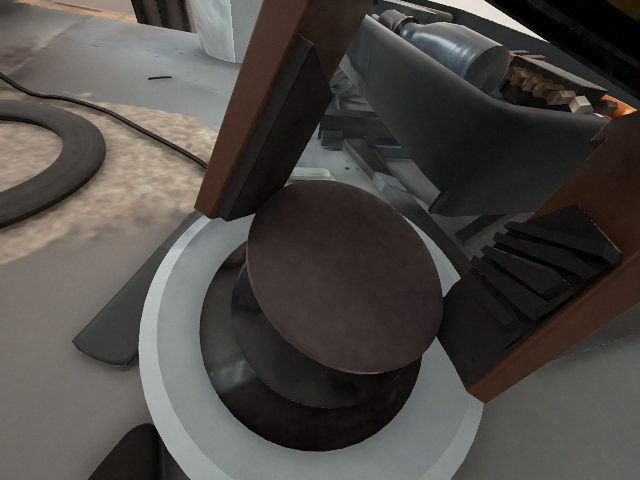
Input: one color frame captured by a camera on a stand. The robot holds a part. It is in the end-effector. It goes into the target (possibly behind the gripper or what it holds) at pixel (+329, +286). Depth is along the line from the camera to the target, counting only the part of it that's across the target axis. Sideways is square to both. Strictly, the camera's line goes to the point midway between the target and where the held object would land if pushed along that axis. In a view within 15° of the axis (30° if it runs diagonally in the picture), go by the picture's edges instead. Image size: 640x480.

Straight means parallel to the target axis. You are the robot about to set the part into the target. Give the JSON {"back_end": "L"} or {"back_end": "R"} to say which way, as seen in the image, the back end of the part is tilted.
{"back_end": "R"}
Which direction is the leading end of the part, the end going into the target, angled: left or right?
left
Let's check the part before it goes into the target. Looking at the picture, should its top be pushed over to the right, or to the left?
Left
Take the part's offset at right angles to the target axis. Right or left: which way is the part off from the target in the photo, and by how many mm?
Right, 1.8 mm
